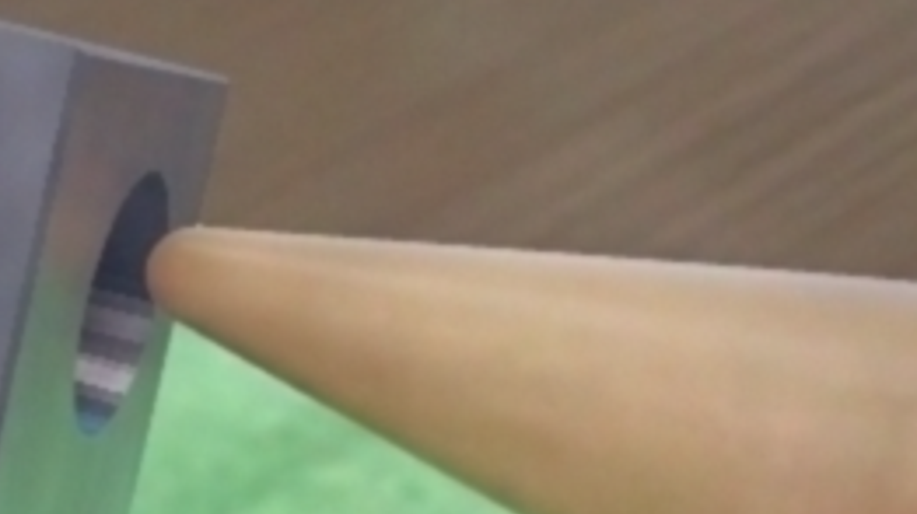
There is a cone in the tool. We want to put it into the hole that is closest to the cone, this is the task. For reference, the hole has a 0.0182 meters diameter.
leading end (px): [149, 261]
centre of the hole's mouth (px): [123, 304]
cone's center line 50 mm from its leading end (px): [876, 487]
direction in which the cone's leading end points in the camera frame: [-0.95, -0.30, 0.07]
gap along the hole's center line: 1 mm
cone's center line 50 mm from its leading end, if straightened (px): [886, 454]
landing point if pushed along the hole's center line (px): [129, 256]
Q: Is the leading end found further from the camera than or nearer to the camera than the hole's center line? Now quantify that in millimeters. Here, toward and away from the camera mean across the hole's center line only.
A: nearer, 2 mm
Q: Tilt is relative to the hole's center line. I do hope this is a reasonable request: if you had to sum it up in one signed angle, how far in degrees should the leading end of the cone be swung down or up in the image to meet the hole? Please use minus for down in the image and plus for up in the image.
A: -2.6°
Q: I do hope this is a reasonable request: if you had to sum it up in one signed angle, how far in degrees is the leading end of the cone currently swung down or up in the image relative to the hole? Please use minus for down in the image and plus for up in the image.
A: +2.6°
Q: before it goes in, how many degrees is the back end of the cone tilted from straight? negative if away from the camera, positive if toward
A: -2.1°
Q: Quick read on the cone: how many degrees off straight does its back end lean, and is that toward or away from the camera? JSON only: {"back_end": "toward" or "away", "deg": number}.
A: {"back_end": "away", "deg": 2.1}
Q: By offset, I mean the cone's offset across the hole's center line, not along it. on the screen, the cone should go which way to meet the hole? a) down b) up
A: a
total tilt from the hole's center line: 3.3°
